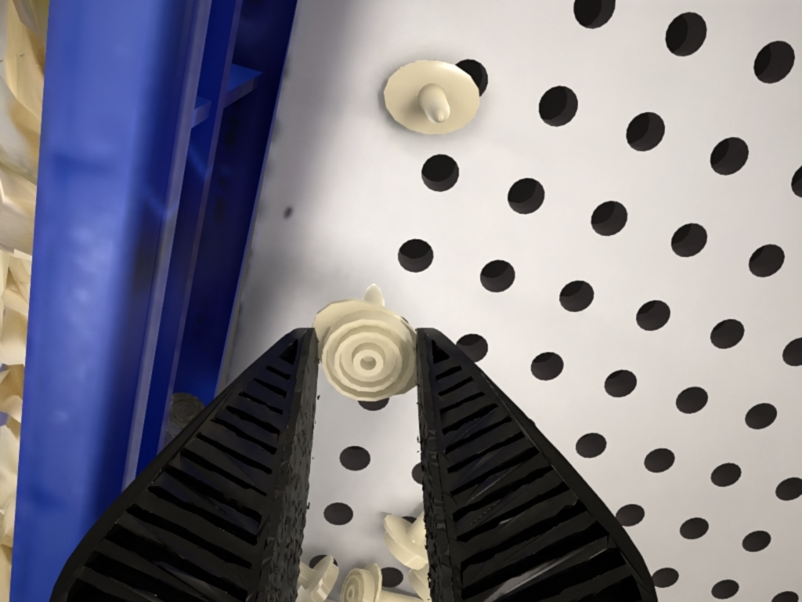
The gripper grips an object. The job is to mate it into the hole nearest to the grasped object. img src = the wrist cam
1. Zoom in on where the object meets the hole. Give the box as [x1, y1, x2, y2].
[230, 90, 460, 320]
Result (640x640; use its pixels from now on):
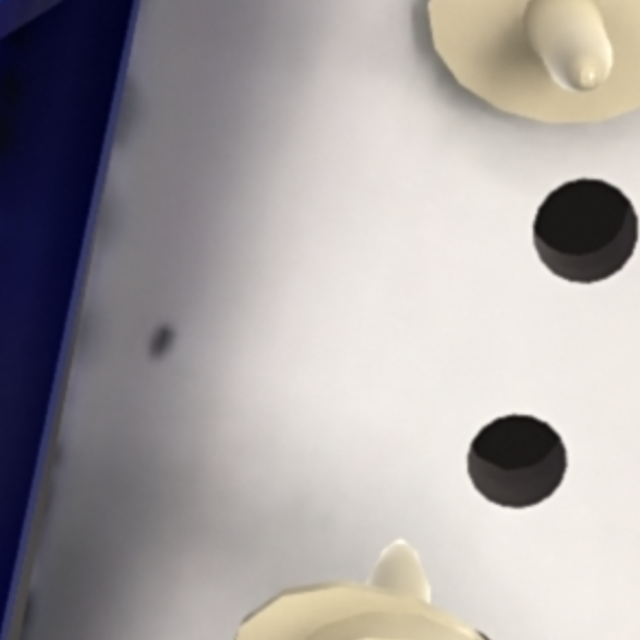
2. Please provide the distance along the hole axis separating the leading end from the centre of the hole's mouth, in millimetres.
32.0 mm
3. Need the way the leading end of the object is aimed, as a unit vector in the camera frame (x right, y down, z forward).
[-0.01, -0.40, 0.92]
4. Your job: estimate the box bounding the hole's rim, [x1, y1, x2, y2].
[467, 413, 567, 508]
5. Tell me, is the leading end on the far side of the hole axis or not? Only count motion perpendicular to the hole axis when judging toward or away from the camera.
No
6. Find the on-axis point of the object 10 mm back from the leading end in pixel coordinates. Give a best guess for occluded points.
(397, 585)
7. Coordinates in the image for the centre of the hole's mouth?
(517, 461)
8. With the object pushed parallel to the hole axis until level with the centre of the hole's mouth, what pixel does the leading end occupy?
(407, 413)
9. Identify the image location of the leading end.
(401, 538)
